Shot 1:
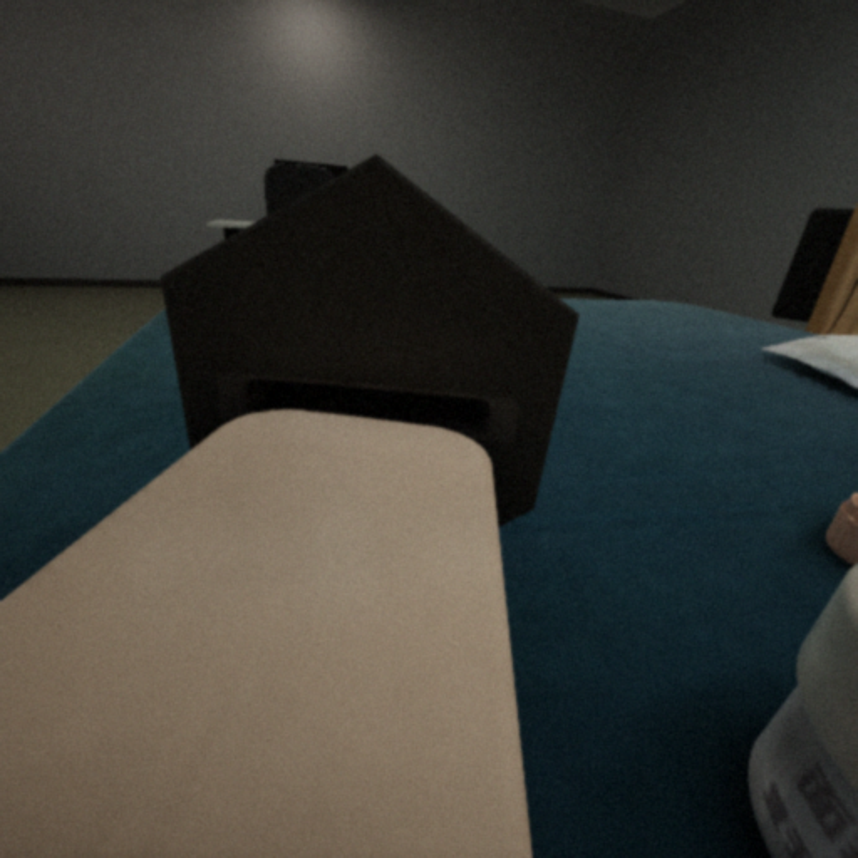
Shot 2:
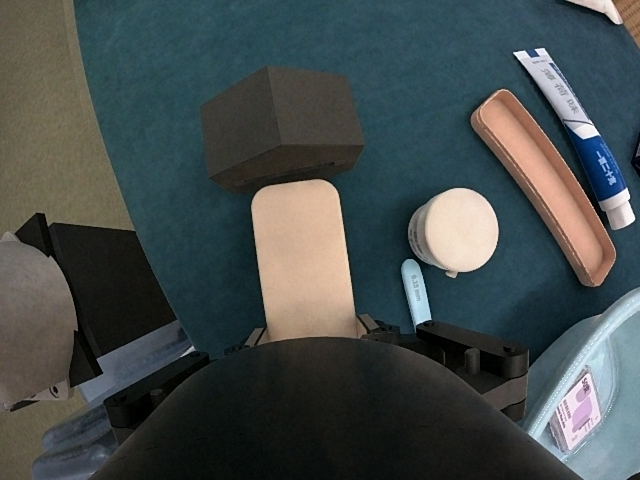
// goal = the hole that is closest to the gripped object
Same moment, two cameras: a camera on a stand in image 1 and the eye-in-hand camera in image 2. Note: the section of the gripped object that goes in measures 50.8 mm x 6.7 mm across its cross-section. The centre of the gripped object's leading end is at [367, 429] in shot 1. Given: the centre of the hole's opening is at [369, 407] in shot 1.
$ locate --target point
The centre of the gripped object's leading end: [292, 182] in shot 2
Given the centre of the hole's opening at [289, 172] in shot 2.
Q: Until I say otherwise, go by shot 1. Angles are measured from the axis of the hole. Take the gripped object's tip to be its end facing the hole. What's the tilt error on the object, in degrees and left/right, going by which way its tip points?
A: 4° right
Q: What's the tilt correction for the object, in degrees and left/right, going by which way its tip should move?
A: 4° left
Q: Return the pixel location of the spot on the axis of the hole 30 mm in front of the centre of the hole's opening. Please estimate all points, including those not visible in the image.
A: [343, 483]
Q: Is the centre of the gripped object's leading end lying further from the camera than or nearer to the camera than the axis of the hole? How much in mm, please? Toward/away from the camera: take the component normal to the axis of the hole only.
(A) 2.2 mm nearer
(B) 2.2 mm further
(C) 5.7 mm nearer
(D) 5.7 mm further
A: B
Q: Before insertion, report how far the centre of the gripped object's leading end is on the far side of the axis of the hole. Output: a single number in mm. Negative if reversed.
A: 2.2
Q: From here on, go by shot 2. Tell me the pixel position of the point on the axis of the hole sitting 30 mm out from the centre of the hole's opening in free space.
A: [299, 223]
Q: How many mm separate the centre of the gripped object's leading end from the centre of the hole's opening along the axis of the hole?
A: 5.9 mm
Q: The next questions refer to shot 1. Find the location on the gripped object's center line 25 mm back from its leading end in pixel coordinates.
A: [333, 495]
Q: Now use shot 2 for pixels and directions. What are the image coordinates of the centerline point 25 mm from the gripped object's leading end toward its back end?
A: [298, 225]
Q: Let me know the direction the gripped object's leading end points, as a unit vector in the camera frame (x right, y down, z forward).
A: [-0.14, -0.99, 0.05]
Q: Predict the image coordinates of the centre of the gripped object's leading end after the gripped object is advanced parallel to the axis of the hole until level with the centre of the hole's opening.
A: [290, 173]
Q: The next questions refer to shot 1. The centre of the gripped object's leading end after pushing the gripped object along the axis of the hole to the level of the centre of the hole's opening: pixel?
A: [370, 417]
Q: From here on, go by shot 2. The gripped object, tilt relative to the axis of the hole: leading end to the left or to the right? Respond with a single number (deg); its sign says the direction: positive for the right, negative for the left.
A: 4
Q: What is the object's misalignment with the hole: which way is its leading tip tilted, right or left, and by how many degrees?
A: Right, 4 degrees
